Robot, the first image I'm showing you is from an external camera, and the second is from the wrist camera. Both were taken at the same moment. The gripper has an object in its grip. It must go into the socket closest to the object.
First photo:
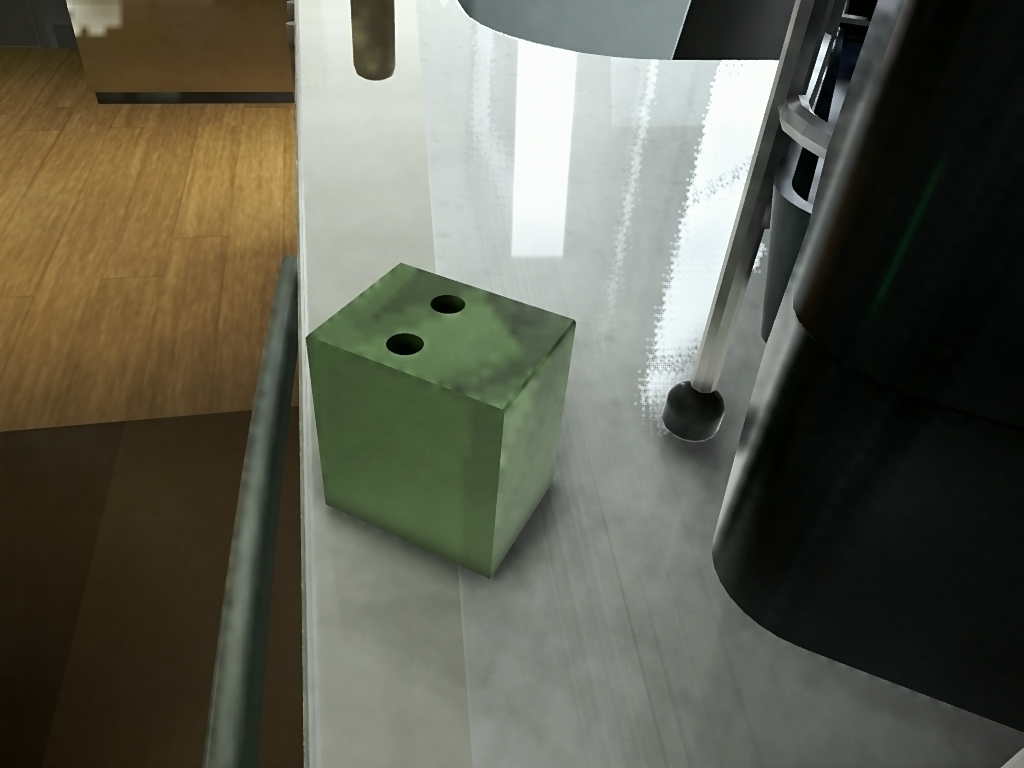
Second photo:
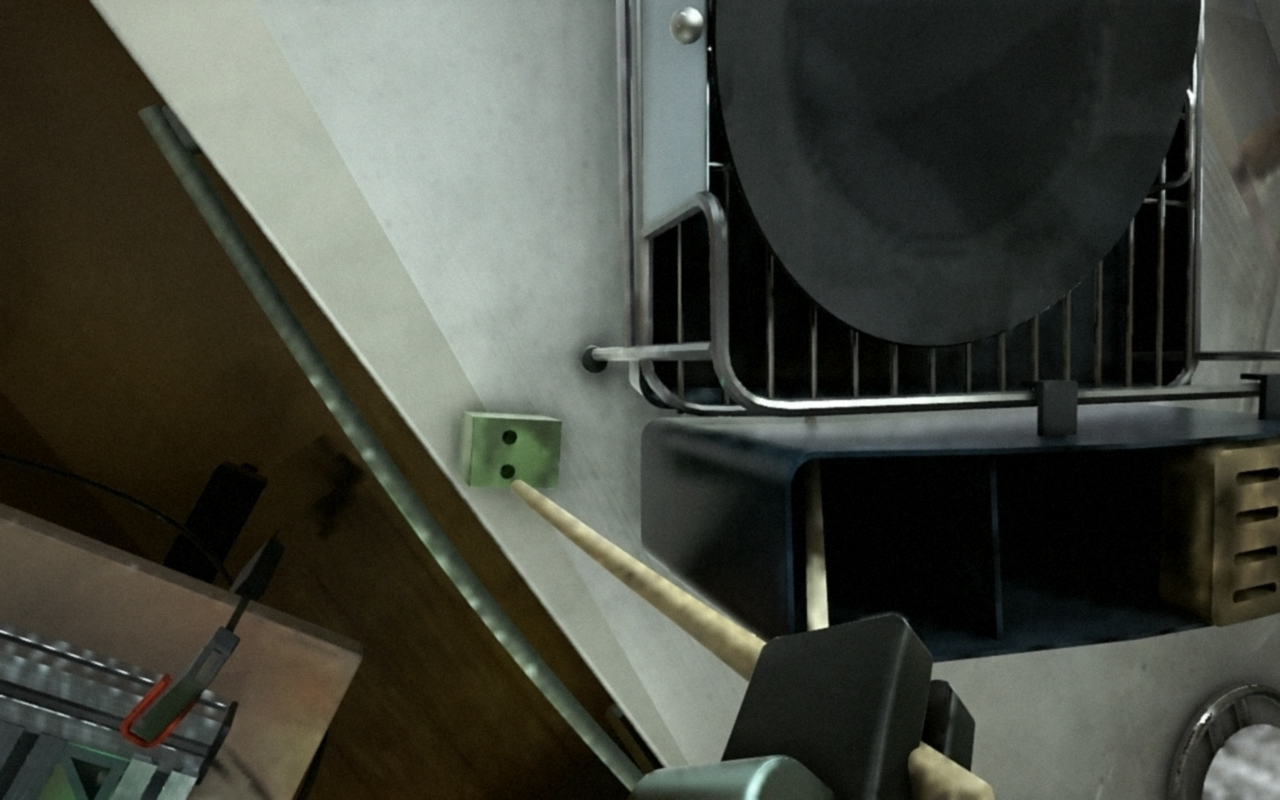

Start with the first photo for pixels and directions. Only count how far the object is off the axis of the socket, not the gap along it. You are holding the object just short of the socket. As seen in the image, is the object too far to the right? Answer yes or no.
No
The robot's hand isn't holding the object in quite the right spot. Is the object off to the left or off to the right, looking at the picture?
It's off to the left.
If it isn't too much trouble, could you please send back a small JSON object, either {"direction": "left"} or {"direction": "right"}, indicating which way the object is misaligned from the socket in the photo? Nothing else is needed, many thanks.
{"direction": "left"}
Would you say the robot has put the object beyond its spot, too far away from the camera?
Yes
